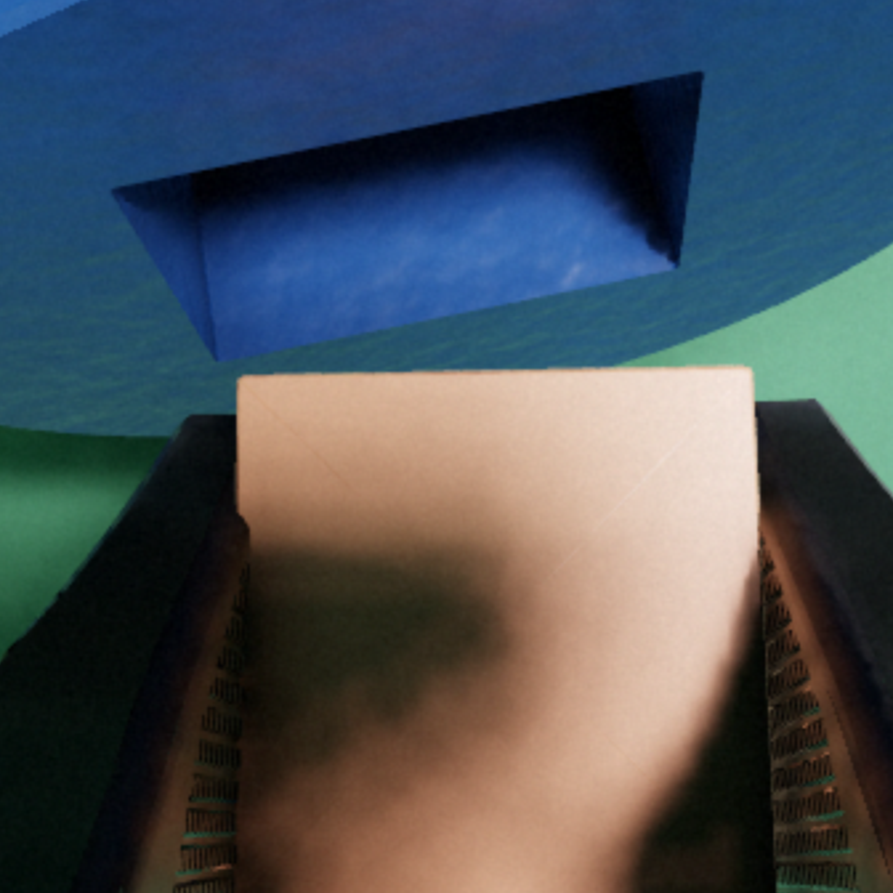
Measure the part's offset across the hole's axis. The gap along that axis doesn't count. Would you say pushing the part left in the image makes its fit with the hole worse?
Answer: No

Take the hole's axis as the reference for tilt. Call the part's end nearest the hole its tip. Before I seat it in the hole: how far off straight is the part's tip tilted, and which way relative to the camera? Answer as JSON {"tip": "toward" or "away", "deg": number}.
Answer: {"tip": "toward", "deg": 15}

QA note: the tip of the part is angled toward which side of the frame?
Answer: Right

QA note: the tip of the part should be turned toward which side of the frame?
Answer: Left

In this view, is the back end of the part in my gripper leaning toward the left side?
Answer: Yes

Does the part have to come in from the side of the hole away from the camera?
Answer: Yes

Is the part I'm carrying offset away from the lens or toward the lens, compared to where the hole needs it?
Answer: It's offset away from the lens.
